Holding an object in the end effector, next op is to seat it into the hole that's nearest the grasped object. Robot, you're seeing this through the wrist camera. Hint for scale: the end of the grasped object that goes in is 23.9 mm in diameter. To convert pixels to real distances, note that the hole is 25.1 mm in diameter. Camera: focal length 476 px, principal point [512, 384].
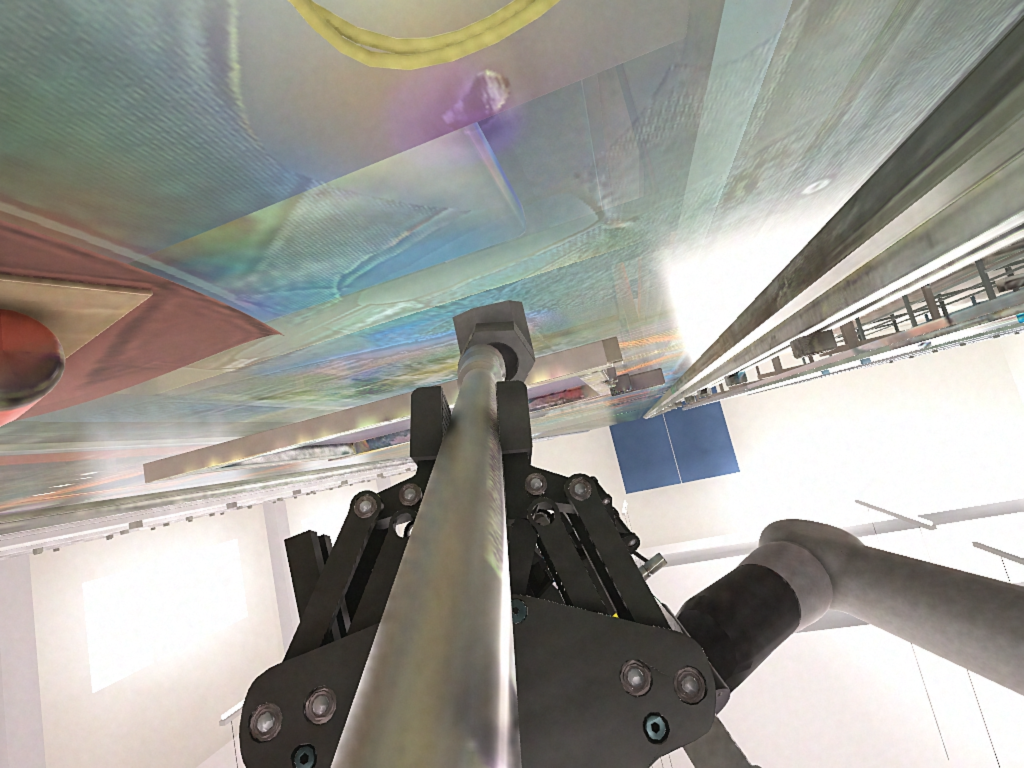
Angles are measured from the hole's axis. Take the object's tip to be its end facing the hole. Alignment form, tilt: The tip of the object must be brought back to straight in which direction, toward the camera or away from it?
The tip must be brought back 10.1° toward the camera.
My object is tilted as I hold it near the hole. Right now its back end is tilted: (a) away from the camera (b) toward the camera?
b
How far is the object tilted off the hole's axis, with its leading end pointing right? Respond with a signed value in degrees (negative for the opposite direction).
-0.7
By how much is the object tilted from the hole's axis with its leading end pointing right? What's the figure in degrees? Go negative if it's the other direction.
-0.7
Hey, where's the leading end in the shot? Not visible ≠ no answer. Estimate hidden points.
[482, 365]
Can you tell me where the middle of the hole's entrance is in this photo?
[496, 363]
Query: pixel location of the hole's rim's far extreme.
[494, 384]
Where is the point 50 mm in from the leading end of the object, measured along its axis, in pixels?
[480, 381]
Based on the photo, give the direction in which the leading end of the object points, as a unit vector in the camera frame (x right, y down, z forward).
[-0.04, -0.19, 0.98]
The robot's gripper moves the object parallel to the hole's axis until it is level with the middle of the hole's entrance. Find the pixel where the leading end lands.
[483, 362]
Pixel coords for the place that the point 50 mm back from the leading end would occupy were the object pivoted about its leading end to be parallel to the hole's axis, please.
[477, 400]
